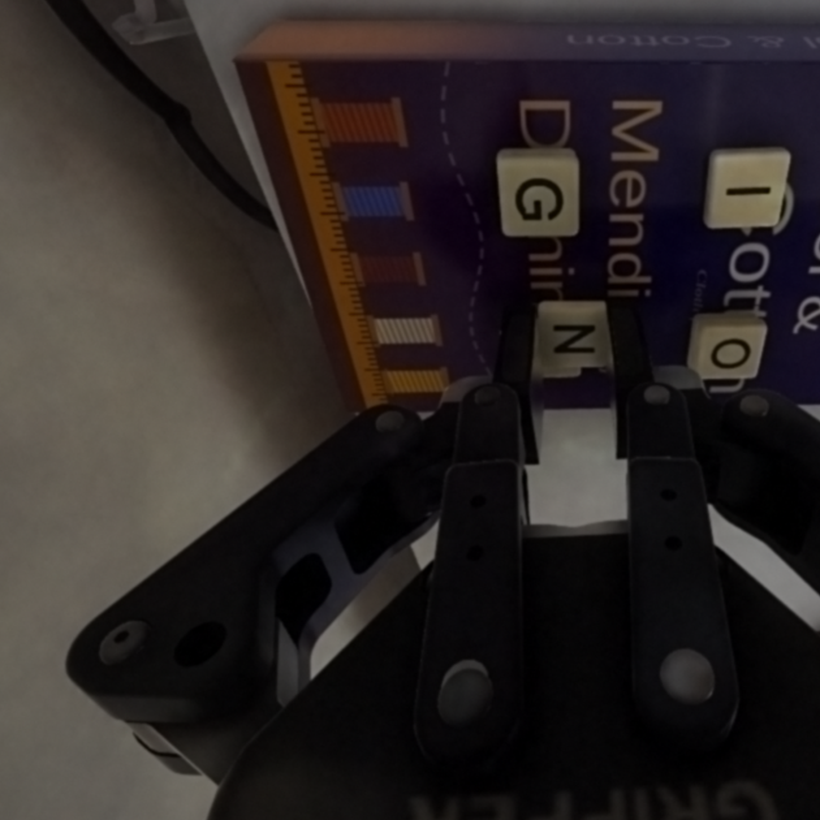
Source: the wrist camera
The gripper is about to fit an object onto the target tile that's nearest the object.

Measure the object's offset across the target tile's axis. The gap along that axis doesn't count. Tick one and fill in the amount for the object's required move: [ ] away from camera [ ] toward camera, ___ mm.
Away from camera, 11.9 mm

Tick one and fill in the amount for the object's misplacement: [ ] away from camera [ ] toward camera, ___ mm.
Toward camera, 11.9 mm

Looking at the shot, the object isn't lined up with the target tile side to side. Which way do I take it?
Left

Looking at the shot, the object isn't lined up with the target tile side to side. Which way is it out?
Right

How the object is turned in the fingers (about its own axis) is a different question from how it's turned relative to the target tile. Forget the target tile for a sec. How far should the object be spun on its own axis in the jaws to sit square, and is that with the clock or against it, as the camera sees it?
3 degrees against the clock

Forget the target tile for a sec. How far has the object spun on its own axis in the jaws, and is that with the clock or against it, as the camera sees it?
3 degrees with the clock

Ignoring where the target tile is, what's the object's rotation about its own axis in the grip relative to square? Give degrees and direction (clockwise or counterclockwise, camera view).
3° clockwise
